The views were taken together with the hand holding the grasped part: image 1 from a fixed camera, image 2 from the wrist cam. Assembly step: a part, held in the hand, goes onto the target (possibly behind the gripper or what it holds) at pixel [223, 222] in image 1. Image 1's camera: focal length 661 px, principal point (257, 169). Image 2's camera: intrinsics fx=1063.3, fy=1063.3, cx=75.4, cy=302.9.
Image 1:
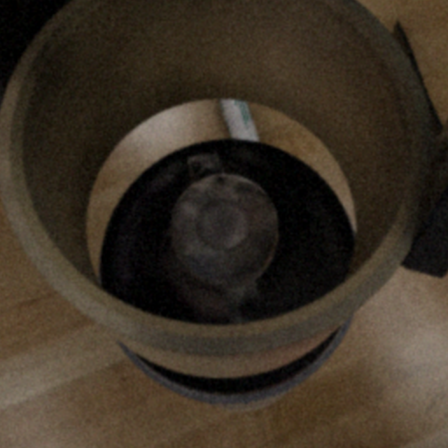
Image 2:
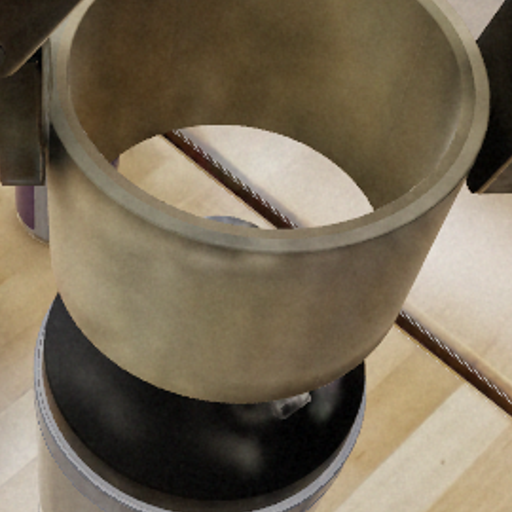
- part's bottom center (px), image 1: (222, 219)
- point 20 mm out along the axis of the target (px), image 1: (218, 193)
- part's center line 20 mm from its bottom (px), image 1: (221, 187)
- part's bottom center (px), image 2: (227, 244)
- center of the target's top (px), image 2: (225, 262)
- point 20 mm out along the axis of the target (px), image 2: (241, 196)
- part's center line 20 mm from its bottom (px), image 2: (240, 177)
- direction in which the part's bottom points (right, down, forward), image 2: [0.02, 0.51, 0.86]
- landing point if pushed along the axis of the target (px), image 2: (224, 259)
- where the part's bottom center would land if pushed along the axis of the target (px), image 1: (223, 225)
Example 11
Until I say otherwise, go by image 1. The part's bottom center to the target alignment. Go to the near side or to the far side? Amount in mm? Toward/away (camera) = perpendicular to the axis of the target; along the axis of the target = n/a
far side, 1 mm
